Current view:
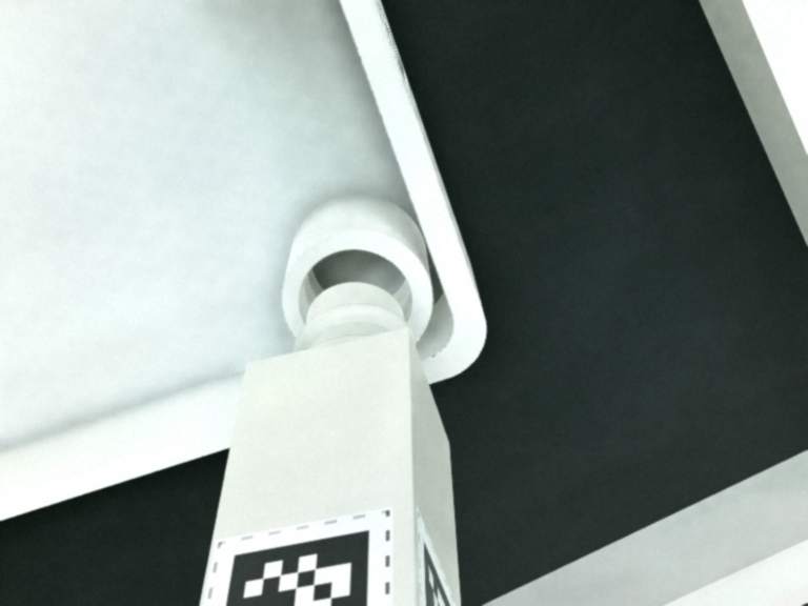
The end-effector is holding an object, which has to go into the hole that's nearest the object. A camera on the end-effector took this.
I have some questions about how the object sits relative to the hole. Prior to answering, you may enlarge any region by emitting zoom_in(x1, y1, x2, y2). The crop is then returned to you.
zoom_in(200, 156, 650, 606)
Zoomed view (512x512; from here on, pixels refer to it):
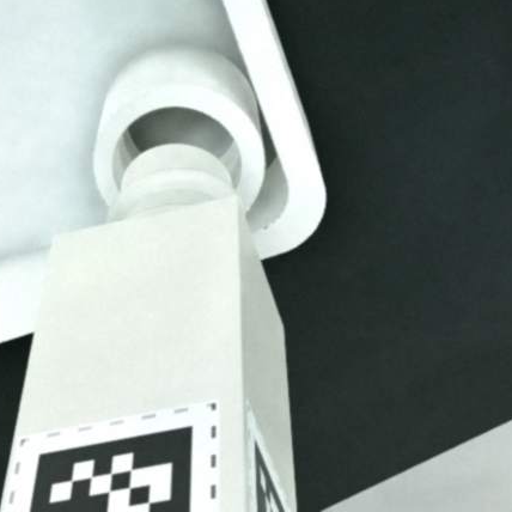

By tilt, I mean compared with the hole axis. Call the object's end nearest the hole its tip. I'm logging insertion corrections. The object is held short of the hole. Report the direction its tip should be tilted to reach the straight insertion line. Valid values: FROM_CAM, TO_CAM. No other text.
FROM_CAM

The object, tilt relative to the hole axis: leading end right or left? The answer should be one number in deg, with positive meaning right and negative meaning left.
0

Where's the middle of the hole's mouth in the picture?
(176, 166)

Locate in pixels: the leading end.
(177, 185)

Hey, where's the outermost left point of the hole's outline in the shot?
(112, 163)

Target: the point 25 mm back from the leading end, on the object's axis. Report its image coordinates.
(172, 280)

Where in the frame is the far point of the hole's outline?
(174, 223)

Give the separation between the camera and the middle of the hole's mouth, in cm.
19.6 cm

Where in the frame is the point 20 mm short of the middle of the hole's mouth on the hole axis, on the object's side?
(174, 214)

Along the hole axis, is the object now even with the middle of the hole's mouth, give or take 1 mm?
no

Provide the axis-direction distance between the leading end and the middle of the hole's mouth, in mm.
8.9

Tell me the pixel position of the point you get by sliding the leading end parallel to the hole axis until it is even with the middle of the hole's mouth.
(178, 165)

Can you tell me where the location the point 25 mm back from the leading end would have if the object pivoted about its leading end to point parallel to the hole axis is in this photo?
(174, 252)
